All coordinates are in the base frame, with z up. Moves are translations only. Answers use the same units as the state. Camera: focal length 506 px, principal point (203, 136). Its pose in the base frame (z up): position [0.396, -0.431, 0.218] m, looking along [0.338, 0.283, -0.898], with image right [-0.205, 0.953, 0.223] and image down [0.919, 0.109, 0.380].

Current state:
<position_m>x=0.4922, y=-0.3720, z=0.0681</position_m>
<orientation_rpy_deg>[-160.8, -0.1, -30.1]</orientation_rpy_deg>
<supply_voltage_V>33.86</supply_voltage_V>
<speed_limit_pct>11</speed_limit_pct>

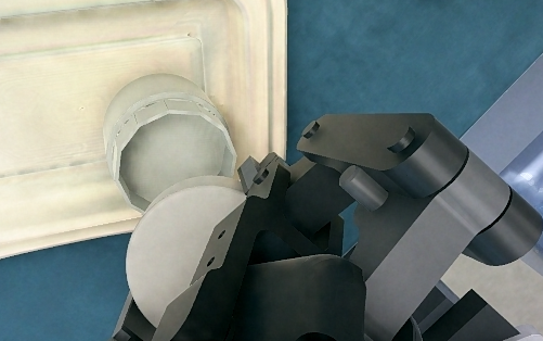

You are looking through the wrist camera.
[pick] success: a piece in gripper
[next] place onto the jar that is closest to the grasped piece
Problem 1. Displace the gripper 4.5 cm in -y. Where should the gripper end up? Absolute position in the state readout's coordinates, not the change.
x=0.4922, y=-0.4170, z=0.0681
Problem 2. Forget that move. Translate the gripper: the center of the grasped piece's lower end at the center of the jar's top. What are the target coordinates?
x=0.4756, y=-0.3823, z=0.0386
